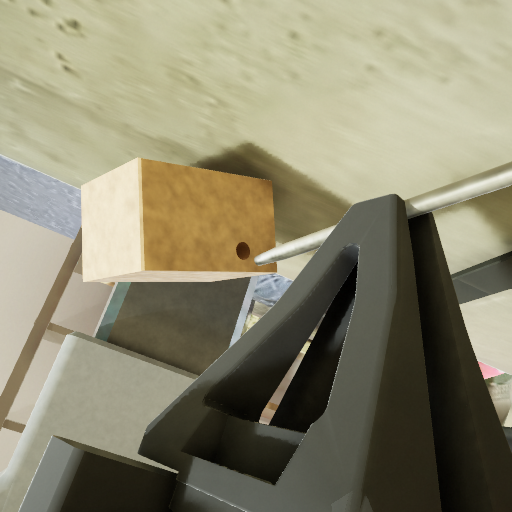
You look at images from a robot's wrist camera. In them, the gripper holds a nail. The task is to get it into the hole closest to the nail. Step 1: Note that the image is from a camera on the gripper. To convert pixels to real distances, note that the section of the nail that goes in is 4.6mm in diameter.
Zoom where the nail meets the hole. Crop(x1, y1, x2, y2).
crop(220, 200, 340, 320)
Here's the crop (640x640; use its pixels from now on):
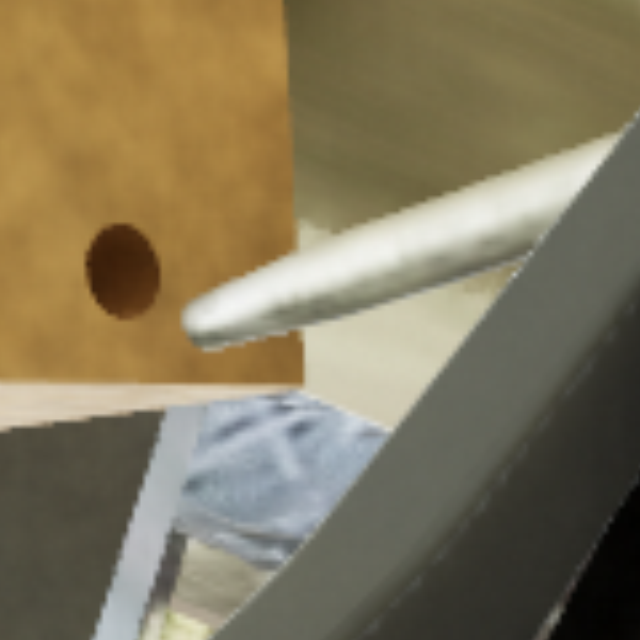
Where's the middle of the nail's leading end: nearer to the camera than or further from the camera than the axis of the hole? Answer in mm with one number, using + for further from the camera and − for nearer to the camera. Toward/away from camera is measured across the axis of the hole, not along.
3.9
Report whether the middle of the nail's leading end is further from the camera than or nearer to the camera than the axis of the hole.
further
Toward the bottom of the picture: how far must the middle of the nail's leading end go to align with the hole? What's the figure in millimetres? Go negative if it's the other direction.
-3.9
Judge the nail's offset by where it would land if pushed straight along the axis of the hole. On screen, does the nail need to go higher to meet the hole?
Yes
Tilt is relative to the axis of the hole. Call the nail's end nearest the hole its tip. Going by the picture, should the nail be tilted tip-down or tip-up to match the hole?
tip-up
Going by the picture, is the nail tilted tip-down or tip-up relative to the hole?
tip-down
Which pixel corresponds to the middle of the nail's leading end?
(203, 323)
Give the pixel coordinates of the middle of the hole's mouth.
(123, 271)
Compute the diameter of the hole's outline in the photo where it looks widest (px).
98 px
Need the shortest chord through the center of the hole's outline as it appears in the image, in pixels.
73 px
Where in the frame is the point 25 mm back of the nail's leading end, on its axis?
(503, 219)
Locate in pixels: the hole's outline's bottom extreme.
(132, 320)
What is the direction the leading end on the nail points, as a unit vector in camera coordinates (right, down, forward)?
[-0.63, 0.23, 0.74]
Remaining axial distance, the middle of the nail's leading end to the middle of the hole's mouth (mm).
1.9 mm
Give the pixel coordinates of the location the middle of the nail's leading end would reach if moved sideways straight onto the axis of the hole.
(144, 267)
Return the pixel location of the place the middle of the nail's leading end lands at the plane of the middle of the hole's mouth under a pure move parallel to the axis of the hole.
(182, 327)
